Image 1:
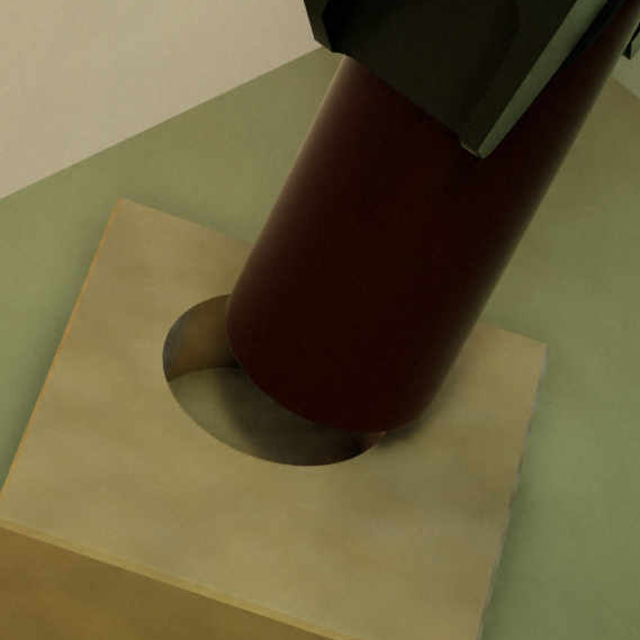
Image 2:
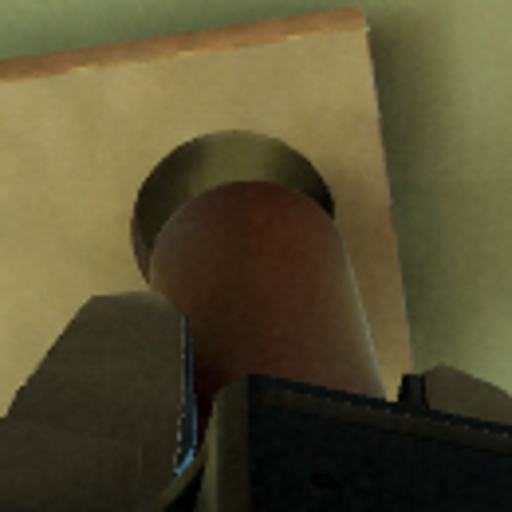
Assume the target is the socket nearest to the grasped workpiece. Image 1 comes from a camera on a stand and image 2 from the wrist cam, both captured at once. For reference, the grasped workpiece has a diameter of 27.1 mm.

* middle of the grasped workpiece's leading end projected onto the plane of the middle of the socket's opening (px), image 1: (319, 382)

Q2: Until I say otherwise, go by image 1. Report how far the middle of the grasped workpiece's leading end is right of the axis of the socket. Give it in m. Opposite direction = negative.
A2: +0.0046

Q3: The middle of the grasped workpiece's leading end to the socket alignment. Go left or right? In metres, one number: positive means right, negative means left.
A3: -0.0046
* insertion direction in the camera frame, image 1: [-0.28, 0.69, 0.66]
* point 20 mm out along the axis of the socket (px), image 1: (323, 256)
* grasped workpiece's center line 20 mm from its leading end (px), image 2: (255, 330)
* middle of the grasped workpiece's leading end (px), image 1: (331, 350)

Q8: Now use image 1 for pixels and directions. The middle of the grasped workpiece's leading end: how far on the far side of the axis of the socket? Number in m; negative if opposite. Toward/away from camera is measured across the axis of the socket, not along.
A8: +0.0015

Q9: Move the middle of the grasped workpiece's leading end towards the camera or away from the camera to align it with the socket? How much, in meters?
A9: 0.0015 m towards
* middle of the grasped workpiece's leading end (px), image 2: (249, 273)

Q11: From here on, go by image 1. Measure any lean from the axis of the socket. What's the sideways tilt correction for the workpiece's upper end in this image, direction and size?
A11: Left, 5°

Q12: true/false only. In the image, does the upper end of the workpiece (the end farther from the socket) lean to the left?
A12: false
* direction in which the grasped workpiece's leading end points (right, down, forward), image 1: [-0.37, 0.68, 0.64]
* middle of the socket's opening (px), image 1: (279, 377)

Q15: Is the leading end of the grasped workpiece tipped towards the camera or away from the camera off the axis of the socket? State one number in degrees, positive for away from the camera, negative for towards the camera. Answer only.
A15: -2

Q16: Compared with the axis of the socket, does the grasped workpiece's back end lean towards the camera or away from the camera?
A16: away
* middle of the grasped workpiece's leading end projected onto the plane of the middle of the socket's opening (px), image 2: (249, 263)
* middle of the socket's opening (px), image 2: (234, 232)
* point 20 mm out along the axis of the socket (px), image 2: (233, 271)
